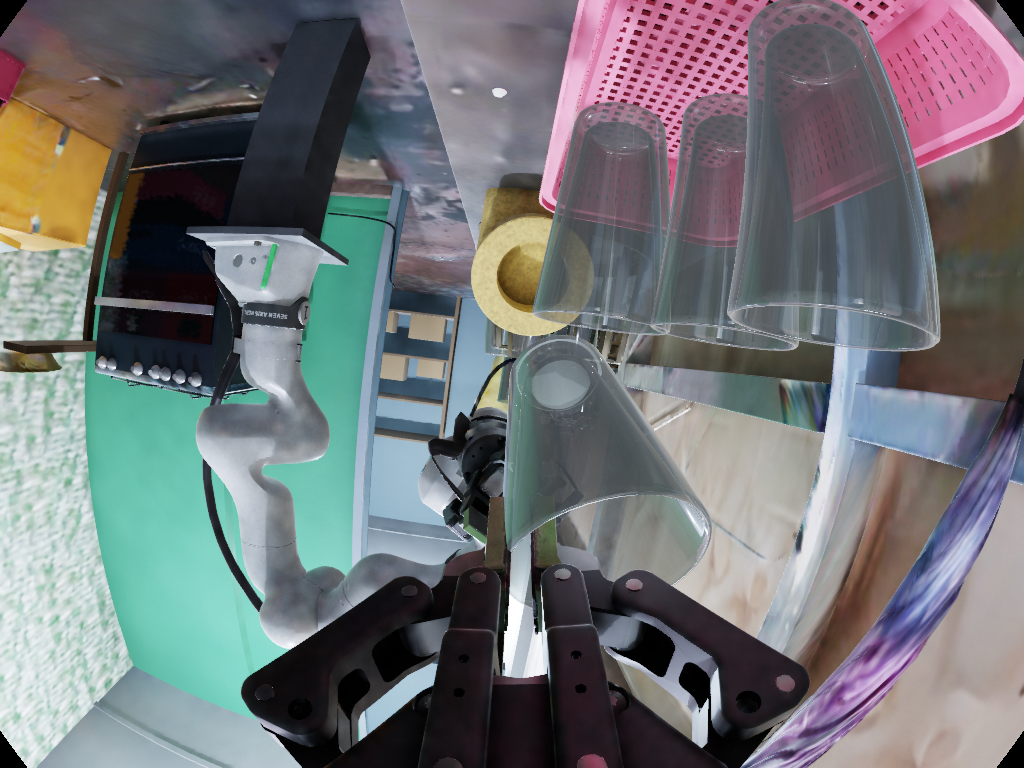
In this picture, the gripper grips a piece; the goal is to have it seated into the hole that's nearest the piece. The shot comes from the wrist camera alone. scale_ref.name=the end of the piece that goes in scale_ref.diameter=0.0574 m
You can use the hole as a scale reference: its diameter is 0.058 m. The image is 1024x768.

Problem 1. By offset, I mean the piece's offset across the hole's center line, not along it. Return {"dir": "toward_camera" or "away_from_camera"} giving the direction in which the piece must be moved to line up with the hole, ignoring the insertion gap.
{"dir": "toward_camera"}

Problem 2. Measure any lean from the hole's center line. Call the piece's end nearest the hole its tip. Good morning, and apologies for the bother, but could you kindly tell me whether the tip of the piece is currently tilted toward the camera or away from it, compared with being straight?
Toward

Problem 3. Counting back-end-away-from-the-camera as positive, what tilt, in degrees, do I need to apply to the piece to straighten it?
-6.5 degrees

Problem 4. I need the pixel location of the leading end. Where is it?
(558, 377)

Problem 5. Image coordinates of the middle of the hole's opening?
(533, 278)

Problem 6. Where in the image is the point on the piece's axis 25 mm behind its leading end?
(565, 403)

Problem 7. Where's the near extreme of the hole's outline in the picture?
(522, 243)

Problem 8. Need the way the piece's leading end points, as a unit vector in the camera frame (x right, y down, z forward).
[-0.06, -0.53, 0.84]

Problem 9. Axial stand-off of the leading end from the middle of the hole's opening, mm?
Hard to tell from nearly end-on: probably 118 to 153 mm. A side view would help.

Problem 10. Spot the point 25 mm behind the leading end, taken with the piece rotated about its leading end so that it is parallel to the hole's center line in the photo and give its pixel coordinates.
(564, 399)

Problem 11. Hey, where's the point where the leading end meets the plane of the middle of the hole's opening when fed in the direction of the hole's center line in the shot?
(539, 313)
